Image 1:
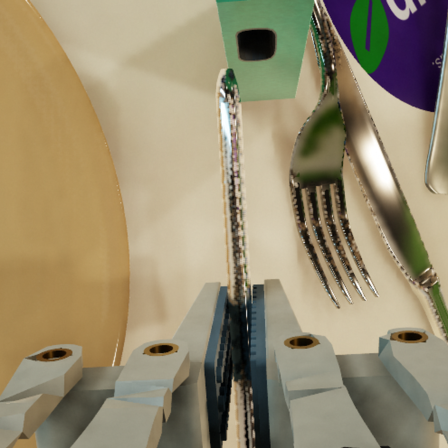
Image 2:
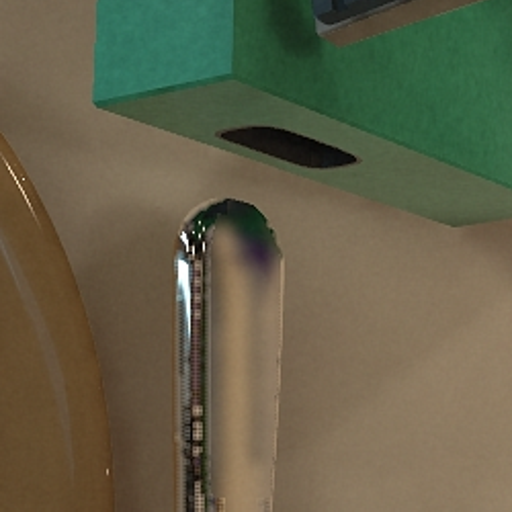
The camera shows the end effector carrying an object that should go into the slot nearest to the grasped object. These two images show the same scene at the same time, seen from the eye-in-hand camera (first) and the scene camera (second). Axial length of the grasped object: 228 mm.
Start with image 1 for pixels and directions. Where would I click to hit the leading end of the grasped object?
(227, 72)
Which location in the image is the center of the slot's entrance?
(256, 45)
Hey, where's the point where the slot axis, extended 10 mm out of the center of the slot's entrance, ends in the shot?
(259, 85)
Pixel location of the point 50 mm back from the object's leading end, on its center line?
(237, 272)
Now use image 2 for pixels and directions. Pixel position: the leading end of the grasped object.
(232, 202)
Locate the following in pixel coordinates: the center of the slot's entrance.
(293, 148)
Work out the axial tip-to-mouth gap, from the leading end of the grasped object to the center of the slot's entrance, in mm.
7 mm
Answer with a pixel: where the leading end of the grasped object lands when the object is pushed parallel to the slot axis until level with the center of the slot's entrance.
(234, 152)
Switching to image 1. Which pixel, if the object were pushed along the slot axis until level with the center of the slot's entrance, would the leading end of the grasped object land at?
(225, 44)
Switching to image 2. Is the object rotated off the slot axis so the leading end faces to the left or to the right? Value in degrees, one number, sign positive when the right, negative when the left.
0
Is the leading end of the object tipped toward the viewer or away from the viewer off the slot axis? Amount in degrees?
Toward, 1°
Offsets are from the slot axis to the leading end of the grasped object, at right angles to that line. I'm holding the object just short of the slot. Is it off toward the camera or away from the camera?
It's off away from the camera.
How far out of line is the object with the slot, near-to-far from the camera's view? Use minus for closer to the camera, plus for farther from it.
+3 mm
